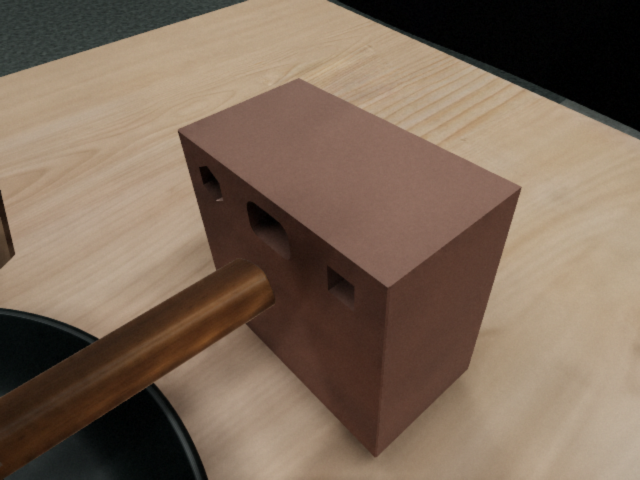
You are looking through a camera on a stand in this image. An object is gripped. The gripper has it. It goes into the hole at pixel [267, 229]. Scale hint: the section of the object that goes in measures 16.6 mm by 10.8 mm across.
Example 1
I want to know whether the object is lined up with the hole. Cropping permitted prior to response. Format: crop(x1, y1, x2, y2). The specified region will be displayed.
crop(40, 120, 400, 480)
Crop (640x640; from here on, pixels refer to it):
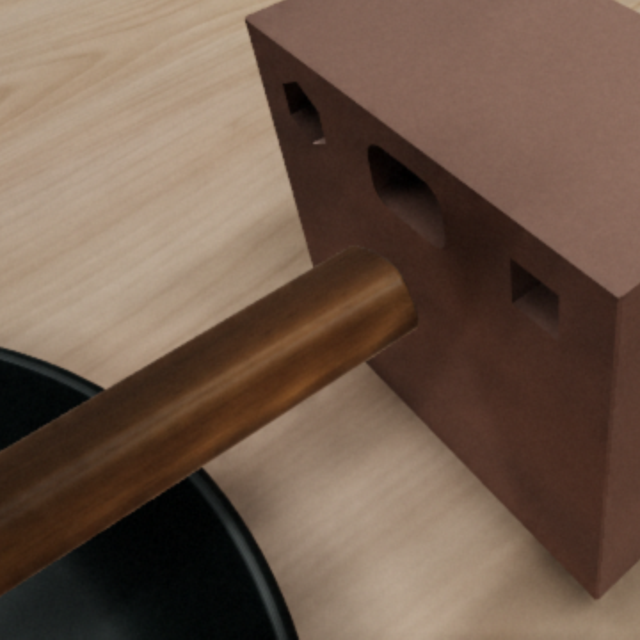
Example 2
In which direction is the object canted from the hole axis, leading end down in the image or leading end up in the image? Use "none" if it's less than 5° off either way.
none
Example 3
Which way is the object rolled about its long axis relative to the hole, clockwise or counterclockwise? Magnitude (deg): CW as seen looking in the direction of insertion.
17.6° counterclockwise
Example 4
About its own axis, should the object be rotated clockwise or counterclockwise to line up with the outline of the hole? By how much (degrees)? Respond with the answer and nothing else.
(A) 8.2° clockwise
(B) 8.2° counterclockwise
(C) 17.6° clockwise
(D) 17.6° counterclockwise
C
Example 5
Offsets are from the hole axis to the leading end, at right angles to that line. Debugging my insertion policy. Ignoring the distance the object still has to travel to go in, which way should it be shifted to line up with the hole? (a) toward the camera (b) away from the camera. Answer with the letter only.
b
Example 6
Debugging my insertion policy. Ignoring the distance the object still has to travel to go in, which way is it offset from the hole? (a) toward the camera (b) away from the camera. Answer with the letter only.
a
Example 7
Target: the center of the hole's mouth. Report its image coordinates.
x=405, y=195
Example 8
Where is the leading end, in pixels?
x=390, y=281
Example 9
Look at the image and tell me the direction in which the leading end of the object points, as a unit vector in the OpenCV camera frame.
[0.75, -0.47, 0.46]
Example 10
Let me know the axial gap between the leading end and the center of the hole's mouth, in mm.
11.9
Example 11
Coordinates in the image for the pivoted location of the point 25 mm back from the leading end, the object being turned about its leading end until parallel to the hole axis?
x=236, y=379
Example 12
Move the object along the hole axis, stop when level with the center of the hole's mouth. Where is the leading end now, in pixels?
x=454, y=240
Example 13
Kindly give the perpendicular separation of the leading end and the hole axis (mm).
12.2
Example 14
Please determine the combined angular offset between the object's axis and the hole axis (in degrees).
0.4
